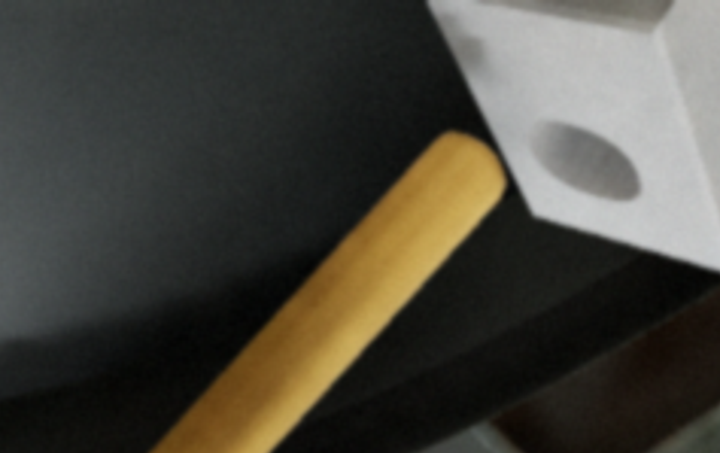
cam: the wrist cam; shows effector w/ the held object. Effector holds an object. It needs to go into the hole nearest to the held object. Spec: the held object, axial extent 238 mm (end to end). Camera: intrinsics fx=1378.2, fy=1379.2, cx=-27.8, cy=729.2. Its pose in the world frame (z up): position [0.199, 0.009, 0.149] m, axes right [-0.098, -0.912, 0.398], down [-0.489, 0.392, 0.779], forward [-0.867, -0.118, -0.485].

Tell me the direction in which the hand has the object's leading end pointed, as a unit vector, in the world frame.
[0.40, -0.88, -0.24]
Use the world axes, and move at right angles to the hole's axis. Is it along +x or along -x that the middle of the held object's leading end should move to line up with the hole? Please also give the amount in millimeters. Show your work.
Move right ≈ 7.3 mm, along [-0.27, -0.52, 0.81]
Move to the far side ≈ 3.7 mm, along [-0.85, -0.27, -0.45]
x: 7.3 × -0.27 + 3.7 × -0.85 = -5.1 mm
Final answer: 5.1 mm -x
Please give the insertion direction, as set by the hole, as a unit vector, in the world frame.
[0.46, -0.81, -0.36]
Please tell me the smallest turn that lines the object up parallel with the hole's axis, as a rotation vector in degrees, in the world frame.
[7, 2, 5]
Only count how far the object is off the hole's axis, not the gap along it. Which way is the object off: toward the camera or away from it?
Toward the camera, 3.7 mm.
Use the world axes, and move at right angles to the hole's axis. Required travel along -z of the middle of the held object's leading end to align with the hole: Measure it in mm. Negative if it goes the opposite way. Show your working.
Move right ≈ 7.3 mm, along [-0.27, -0.52, 0.81]
Move to the far side ≈ 3.7 mm, along [-0.85, -0.27, -0.45]
z: 7.3 × 0.81 + 3.7 × -0.45 = 4.2 mm
Final answer: -4.2
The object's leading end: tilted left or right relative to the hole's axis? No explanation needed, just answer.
Right
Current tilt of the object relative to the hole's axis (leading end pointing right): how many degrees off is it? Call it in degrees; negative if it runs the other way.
9
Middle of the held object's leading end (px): (479, 156)
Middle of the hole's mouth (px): (582, 161)
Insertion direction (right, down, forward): [0.55, -0.83, -0.13]
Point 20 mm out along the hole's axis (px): (442, 363)
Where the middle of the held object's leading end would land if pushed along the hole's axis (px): (518, 99)
